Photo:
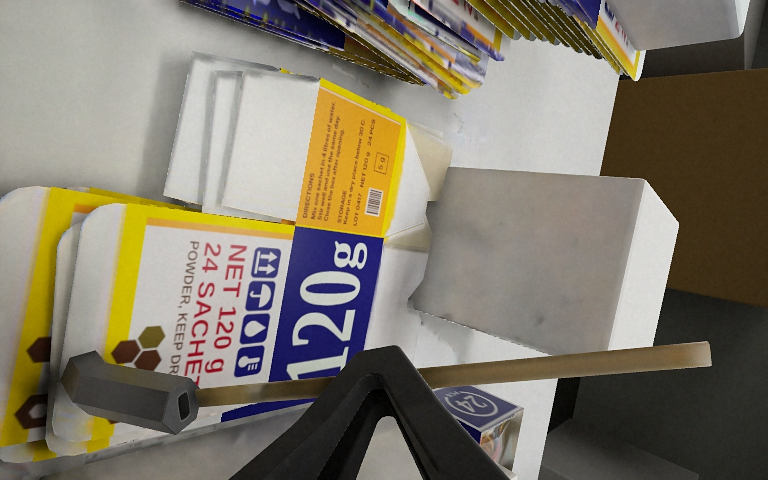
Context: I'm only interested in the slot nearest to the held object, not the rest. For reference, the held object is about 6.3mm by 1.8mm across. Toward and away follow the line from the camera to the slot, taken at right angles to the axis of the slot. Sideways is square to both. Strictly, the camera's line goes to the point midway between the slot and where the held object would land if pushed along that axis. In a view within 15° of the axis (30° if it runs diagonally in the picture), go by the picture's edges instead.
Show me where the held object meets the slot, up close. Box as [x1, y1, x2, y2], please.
[130, 330, 240, 440]
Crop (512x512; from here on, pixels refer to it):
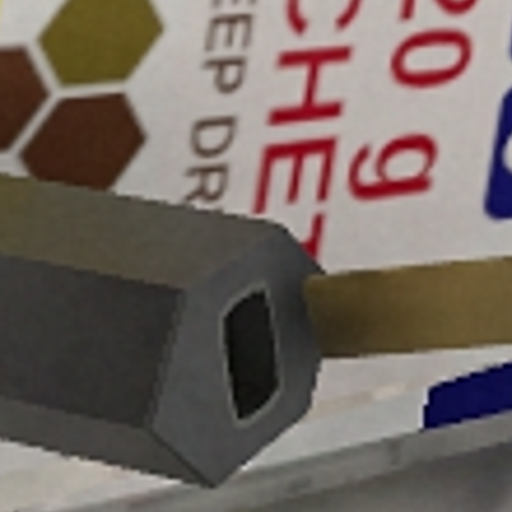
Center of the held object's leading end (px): (320, 317)
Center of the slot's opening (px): (251, 354)
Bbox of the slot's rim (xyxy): [223, 290, 278, 419]
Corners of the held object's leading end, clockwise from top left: (300, 283), (316, 270), (339, 350), (323, 364)
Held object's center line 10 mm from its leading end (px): (439, 306)
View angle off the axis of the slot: 50°
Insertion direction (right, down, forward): [-0.95, -0.04, 0.31]
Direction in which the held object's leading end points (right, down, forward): [-0.96, 0.16, 0.24]
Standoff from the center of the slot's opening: 2 mm
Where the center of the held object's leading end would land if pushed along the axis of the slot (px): (294, 312)
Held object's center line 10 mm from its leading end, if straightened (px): (434, 339)
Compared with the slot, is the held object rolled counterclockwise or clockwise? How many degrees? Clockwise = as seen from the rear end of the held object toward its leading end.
Clockwise, 1°
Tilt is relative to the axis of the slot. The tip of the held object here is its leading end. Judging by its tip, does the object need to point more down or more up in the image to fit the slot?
up
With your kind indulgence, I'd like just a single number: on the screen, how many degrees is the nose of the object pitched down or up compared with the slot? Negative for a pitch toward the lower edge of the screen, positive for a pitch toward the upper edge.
-12°
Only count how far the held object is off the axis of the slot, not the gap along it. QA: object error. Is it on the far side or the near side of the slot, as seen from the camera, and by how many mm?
Far side, 3 mm
